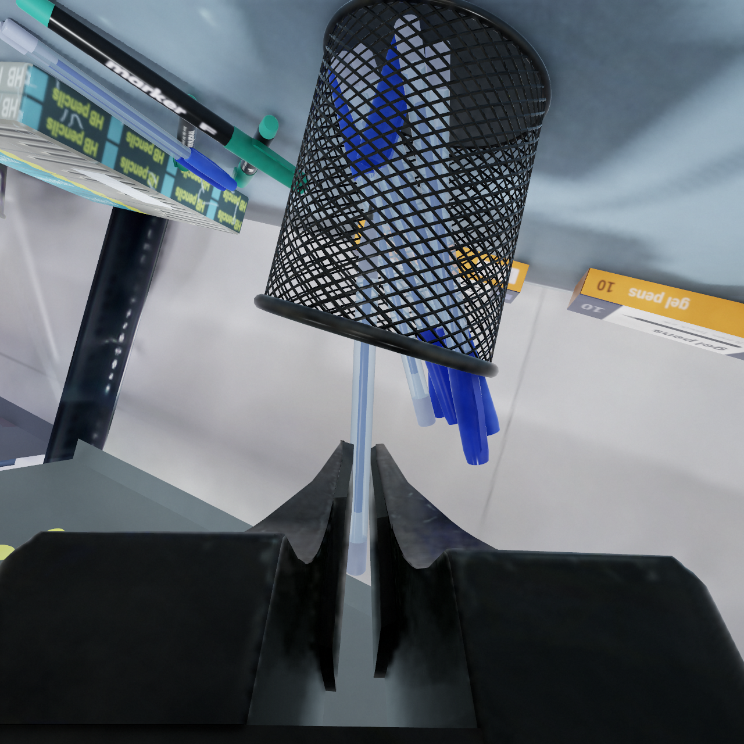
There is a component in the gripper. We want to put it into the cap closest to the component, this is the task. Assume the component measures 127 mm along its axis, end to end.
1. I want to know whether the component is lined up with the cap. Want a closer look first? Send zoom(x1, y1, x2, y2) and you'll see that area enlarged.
zoom(290, 110, 480, 300)
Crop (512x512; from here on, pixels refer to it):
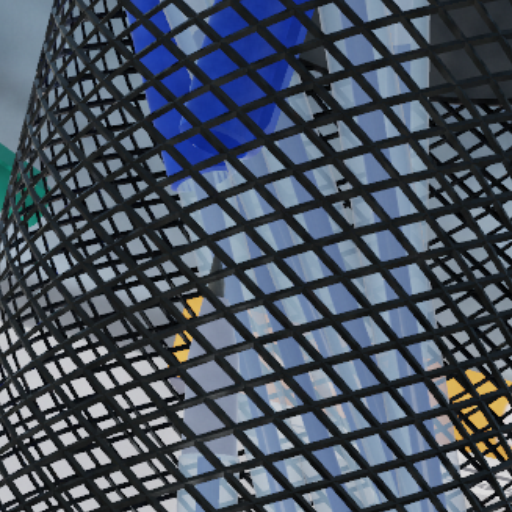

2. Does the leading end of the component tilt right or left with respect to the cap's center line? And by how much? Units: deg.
Left, 14°

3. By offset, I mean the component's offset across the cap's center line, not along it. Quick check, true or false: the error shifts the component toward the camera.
False

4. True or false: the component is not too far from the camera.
False
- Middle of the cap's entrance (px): [216, 142]
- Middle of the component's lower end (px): [217, 249]
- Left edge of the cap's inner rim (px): [185, 132]
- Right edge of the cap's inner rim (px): [247, 153]
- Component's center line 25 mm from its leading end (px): [209, 457]
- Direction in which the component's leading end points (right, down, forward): [0.04, -0.99, -0.09]
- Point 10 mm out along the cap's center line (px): [192, 226]
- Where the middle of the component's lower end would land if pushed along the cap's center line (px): [243, 161]
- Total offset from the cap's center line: 4.6 mm
